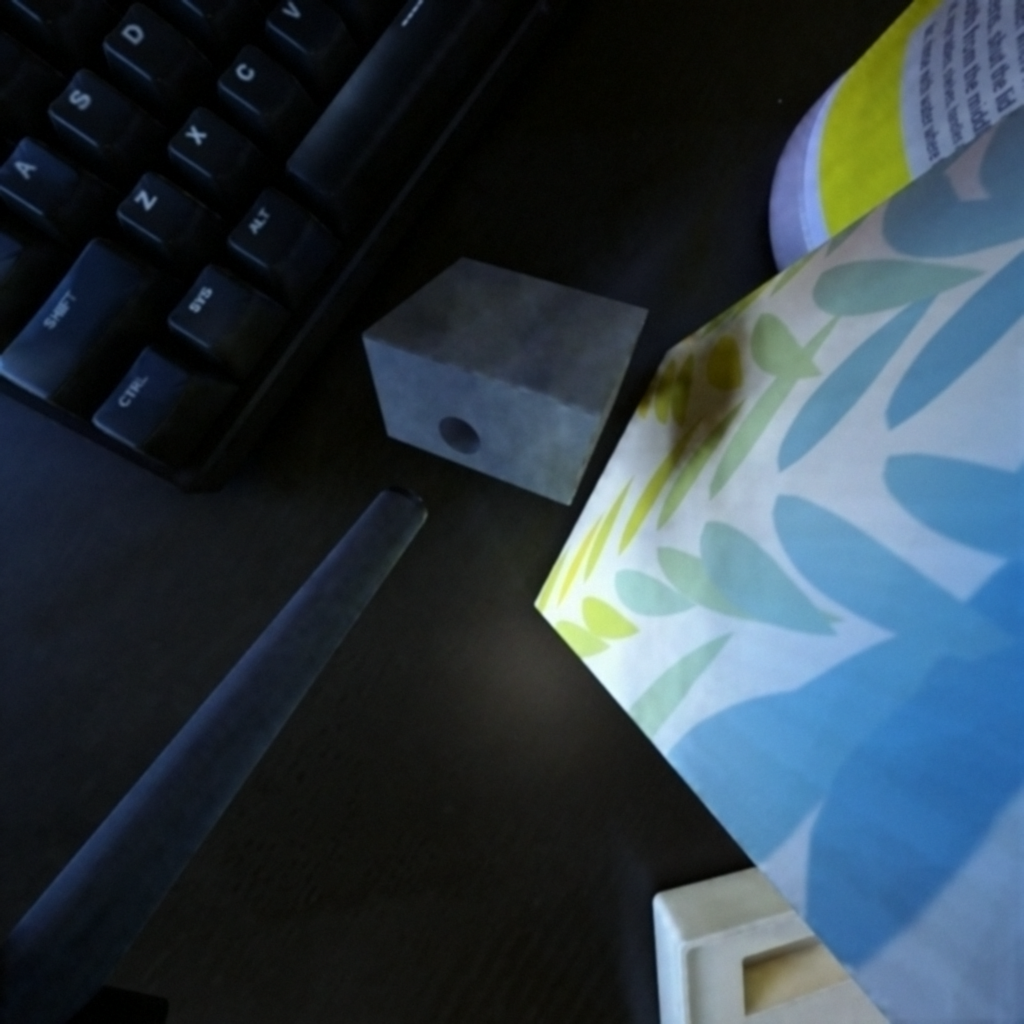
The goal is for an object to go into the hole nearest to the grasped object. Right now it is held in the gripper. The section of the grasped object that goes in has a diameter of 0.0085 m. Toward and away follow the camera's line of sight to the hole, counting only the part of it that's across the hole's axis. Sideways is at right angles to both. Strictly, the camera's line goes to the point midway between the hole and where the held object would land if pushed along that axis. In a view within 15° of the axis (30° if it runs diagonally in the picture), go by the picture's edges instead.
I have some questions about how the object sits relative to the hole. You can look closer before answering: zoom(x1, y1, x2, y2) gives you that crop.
zoom(280, 300, 580, 600)
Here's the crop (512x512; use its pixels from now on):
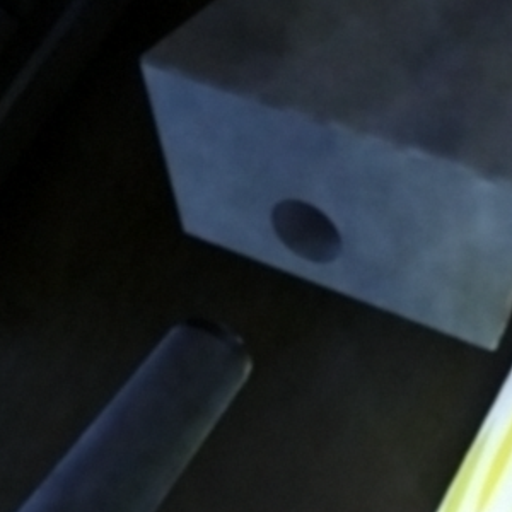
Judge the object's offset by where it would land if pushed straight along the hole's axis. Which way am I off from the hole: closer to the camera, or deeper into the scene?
Closer to the camera.
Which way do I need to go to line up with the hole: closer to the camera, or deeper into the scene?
Deeper into the scene.
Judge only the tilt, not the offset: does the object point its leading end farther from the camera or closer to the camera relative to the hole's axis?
farther
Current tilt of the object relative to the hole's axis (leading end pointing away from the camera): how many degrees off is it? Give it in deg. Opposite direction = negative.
+4
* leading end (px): (226, 332)
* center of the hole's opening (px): (306, 232)
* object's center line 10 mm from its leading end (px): (170, 406)
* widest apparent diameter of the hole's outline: 82 px
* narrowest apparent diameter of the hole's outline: 50 px
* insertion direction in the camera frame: [0.40, -0.73, 0.55]
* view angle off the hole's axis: 51 deg
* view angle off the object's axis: 58 deg
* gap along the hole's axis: 0.021 m
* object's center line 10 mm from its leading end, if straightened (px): (168, 408)
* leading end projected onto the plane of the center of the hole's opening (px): (320, 209)
